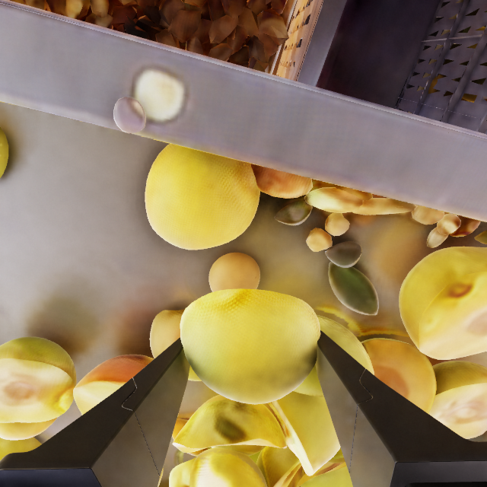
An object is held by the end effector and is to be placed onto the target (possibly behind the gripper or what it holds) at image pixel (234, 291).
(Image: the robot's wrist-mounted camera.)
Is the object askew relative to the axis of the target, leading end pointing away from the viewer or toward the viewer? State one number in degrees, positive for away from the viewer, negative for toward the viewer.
-7.0
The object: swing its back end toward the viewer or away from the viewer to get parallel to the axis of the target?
Toward
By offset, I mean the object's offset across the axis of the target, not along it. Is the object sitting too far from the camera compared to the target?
No
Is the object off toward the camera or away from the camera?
toward the camera
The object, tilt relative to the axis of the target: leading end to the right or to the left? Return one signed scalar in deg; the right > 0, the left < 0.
+0.4
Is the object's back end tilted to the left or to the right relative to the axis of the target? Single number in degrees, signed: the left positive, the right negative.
+0.4
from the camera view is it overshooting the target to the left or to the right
to the right
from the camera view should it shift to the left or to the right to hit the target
to the left
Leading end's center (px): [249, 329]
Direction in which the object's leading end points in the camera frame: [0.01, -0.61, 0.79]
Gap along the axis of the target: 32.0 mm
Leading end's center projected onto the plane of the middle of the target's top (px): [248, 287]
